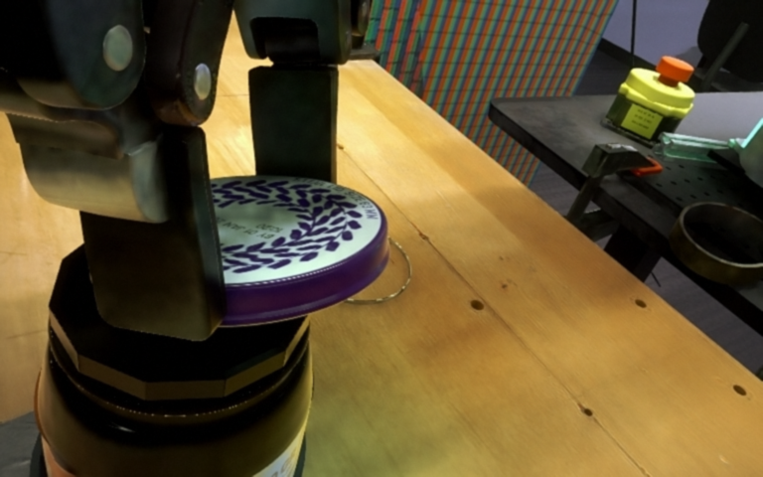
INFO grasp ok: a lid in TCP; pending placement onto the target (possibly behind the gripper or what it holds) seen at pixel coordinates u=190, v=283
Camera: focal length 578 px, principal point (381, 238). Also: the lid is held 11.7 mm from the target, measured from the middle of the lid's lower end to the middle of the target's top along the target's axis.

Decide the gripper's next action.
Tilt the lid's top 9° right and 15° closer to the camera, pivoting on its lower end. Move the lid 13 mm left. Then slide it straight on.
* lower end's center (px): (247, 250)
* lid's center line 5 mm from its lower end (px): (246, 230)
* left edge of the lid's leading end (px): (94, 260)
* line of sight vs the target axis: 47°
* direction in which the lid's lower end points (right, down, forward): [-0.02, 0.91, 0.40]
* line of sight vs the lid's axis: 65°
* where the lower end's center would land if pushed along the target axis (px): (243, 286)
